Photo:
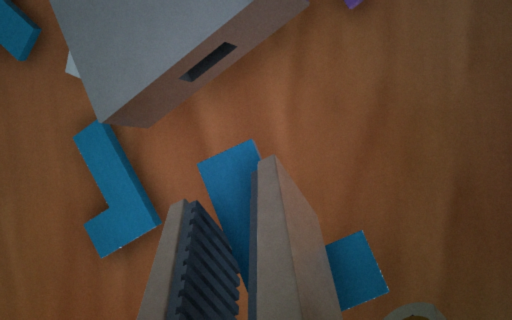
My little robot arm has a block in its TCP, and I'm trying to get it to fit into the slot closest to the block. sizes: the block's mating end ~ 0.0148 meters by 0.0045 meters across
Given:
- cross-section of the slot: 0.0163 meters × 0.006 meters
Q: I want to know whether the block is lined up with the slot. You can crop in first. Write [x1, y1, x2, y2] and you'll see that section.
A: [10, 0, 300, 290]
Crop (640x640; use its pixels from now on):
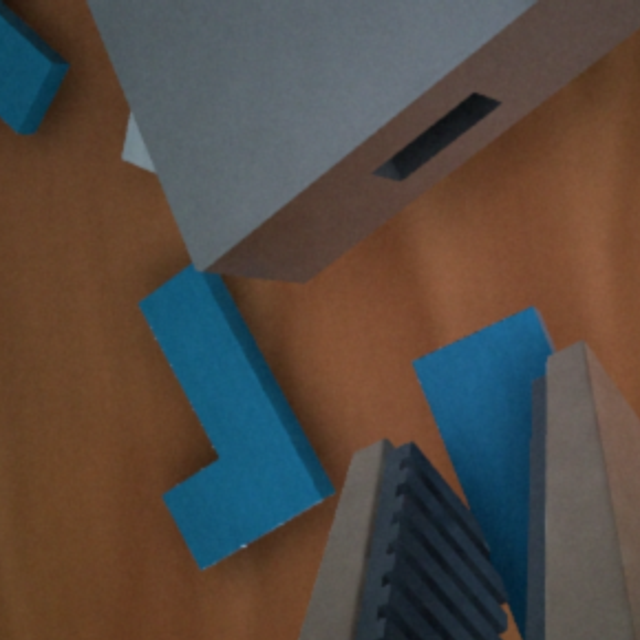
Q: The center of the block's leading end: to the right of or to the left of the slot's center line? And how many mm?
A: 5.5 mm left
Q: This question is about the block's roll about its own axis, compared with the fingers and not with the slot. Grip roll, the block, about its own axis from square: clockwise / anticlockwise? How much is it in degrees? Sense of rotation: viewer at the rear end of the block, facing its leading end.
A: 10° clockwise
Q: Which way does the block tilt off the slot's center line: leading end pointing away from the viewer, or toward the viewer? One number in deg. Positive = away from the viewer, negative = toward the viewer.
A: -4
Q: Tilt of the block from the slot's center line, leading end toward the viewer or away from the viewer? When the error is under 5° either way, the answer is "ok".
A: ok
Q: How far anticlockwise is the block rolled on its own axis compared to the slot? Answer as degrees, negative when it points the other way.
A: -19
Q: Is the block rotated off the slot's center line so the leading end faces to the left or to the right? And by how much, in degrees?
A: 3° right
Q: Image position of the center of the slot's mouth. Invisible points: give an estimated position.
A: (436, 138)
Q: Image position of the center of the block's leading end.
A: (476, 336)
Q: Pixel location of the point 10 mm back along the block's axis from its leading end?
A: (510, 419)
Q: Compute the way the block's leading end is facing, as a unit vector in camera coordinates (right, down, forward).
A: [-0.38, -0.90, 0.21]
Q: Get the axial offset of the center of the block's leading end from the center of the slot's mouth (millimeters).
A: 23.1
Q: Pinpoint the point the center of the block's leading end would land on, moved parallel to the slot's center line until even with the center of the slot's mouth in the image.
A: (395, 163)
